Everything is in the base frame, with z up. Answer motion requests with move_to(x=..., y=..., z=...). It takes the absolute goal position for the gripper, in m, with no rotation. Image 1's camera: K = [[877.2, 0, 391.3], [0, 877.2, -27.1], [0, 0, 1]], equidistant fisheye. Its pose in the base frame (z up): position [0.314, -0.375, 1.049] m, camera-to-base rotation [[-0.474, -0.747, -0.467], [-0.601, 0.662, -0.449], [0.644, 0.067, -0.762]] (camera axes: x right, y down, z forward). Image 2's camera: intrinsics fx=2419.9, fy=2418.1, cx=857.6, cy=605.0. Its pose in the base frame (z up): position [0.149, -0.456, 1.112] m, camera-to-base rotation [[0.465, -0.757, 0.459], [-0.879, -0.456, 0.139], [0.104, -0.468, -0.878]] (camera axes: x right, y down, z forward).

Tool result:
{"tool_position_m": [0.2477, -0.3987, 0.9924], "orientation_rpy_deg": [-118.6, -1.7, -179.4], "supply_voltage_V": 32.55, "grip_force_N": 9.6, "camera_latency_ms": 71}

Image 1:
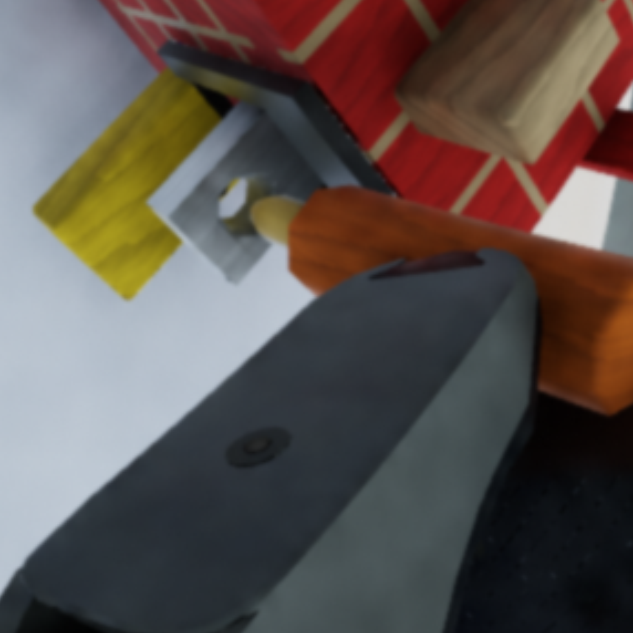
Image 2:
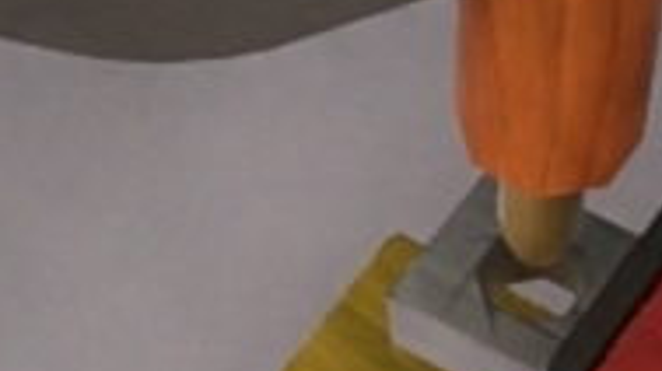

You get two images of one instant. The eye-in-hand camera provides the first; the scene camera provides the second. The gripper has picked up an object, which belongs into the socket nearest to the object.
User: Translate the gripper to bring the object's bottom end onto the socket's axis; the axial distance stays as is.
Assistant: move_to(x=0.2477, y=-0.3985, z=0.9924)
